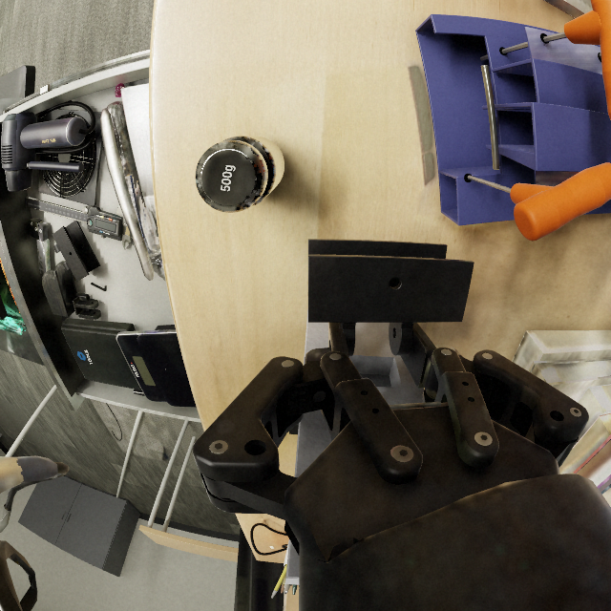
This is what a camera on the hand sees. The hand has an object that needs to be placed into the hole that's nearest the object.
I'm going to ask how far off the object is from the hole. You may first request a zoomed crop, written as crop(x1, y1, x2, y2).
crop(260, 210, 470, 420)
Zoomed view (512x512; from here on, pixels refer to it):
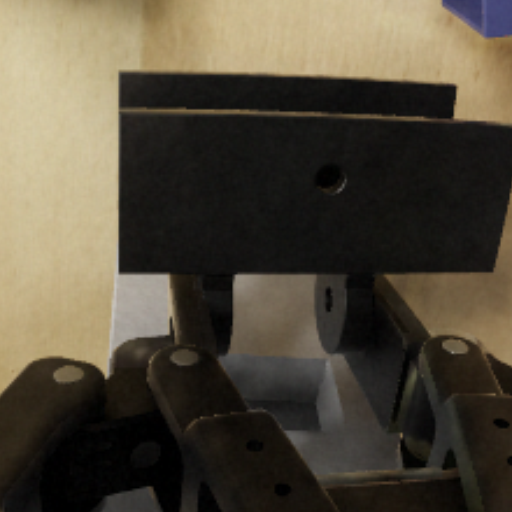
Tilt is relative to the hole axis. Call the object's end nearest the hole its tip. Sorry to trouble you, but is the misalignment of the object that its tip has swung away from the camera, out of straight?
No
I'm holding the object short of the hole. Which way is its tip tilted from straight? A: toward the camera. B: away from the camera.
A
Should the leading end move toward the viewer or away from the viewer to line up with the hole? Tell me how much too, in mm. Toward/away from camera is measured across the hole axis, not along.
2 mm toward
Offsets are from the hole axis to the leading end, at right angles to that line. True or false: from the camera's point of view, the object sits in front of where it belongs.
False
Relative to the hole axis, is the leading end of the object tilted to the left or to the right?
Right
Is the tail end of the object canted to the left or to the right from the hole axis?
Left
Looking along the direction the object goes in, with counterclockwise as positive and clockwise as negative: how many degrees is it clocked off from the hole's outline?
2°
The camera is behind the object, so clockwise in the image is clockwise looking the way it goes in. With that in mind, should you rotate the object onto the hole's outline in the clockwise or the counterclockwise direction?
Rotate it in the clockwise direction.
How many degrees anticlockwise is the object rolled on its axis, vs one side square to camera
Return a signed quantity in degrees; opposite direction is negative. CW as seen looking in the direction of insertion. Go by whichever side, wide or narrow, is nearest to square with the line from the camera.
14
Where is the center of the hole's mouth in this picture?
(262, 390)
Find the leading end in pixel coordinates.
(271, 346)
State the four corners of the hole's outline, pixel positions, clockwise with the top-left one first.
(181, 350), (329, 359), (348, 432), (184, 425)
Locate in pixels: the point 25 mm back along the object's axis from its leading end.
(284, 246)
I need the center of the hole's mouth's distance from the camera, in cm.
17.5 cm
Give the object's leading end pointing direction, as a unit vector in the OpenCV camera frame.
[0.00, 0.91, 0.42]
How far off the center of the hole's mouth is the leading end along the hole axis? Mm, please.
11 mm
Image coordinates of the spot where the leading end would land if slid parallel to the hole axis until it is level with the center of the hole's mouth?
(262, 384)
